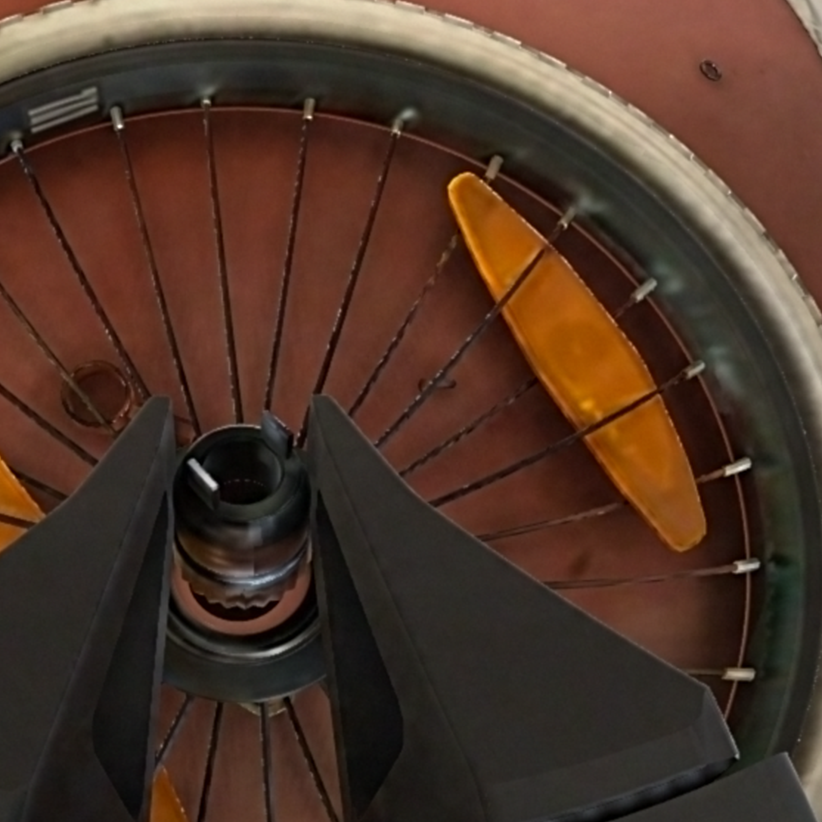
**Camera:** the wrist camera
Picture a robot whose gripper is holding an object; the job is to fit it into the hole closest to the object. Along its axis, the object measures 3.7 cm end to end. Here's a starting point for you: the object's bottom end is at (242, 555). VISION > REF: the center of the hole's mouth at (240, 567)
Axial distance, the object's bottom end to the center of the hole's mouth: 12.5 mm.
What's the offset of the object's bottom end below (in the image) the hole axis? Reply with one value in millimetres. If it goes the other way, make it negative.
-1.9

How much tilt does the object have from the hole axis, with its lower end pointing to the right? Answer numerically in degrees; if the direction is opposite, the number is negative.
1

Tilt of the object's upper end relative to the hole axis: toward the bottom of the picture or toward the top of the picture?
up
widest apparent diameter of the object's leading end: 129 px
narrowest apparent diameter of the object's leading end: 109 px
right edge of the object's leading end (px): (307, 553)
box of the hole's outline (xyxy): [151, 485, 329, 650]
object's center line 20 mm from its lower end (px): (241, 504)
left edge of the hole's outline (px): (151, 564)
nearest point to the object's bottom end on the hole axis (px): (241, 565)
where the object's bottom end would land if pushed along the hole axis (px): (241, 558)
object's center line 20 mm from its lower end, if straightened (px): (244, 549)
